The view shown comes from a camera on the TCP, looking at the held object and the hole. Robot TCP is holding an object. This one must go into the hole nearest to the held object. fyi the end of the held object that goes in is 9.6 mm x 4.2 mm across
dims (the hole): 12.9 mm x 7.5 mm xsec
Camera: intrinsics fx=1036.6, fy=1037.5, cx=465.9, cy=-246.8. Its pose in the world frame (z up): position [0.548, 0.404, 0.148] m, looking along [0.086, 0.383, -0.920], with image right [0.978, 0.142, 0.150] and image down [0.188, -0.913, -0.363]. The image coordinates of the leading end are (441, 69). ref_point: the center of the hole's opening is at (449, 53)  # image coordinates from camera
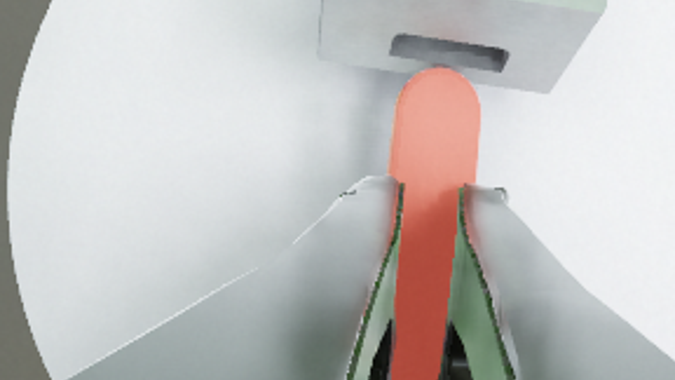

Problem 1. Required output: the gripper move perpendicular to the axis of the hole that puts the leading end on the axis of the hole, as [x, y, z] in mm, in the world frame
[0.2, 0.8, 3.3]

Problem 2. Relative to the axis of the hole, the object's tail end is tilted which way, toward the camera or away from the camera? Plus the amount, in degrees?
away, 11 degrees

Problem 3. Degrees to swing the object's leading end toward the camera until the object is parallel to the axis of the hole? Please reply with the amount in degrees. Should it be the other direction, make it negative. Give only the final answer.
-11

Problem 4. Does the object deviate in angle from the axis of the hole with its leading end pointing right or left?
left

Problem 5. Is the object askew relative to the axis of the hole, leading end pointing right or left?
left

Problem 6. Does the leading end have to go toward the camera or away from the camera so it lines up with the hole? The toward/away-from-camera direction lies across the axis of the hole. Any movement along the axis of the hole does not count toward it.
toward

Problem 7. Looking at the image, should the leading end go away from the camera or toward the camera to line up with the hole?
toward

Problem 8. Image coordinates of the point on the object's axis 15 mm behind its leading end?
(428, 215)

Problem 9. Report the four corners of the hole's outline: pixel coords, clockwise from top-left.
(394, 31), (513, 50), (501, 72), (388, 55)

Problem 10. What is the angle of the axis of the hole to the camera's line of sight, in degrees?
70 degrees

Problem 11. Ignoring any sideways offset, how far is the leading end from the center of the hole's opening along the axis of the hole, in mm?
0.7 mm

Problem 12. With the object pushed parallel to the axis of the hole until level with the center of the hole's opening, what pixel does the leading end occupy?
(442, 62)

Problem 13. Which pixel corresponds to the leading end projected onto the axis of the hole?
(448, 59)
